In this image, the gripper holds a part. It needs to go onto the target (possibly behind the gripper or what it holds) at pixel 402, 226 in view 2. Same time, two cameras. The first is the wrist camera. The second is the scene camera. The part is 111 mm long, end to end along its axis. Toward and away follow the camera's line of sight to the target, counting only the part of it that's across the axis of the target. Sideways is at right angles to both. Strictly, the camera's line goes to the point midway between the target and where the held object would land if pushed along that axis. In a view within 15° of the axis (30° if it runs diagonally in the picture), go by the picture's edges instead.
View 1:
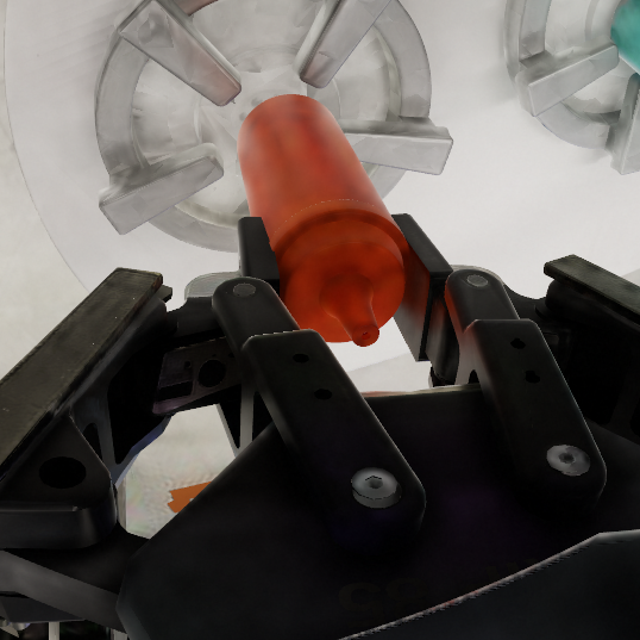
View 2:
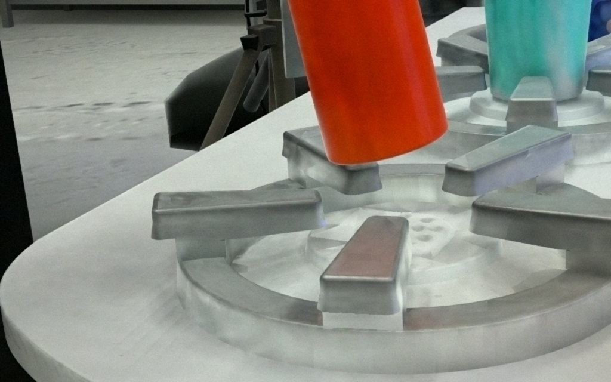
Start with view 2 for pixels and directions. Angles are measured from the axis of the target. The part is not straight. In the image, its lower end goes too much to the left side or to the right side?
right
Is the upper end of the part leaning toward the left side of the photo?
Yes
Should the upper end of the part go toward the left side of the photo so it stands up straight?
No
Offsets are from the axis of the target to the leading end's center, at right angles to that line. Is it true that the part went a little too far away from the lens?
Yes
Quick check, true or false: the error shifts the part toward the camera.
False
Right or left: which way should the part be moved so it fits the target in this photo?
right
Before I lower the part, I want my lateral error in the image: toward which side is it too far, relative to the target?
The left.
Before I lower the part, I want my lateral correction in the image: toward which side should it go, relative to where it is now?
The right.
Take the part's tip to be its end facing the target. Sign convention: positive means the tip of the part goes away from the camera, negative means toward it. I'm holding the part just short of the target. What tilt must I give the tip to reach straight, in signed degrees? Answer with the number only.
2.8
